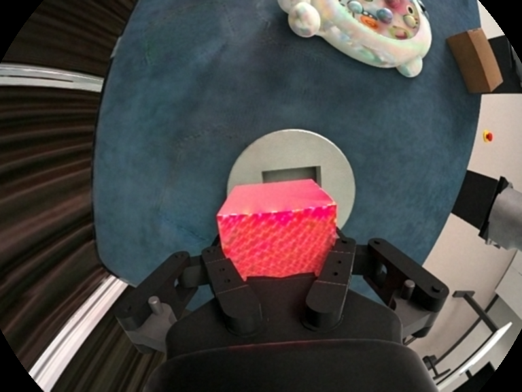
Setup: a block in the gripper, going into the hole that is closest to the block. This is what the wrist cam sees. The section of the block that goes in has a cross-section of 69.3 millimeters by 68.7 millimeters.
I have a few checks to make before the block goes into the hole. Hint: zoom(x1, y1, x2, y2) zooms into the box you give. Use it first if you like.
zoom(200, 140, 380, 320)
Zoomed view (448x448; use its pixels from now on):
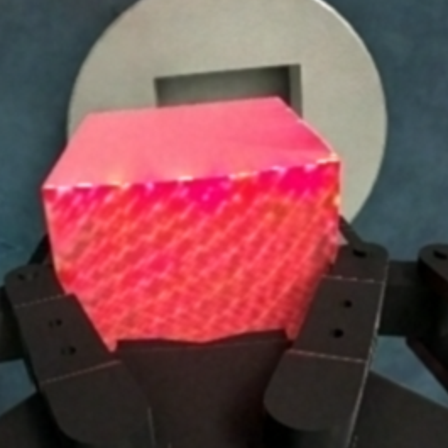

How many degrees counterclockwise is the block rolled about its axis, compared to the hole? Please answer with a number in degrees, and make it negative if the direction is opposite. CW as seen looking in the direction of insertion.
-1

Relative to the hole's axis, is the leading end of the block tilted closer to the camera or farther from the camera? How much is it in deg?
farther, 2 degrees

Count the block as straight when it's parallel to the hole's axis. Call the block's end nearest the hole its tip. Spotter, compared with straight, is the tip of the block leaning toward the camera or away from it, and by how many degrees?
Away from the camera, 2°
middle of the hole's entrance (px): (232, 143)
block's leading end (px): (189, 197)
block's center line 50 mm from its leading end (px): (194, 266)
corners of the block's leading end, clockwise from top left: (85, 113), (278, 96), (281, 269), (110, 283)
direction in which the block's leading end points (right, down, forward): [0.04, -0.27, 0.96]
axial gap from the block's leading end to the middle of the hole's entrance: 62.2 mm
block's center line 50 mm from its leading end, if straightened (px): (194, 270)
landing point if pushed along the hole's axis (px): (186, 144)
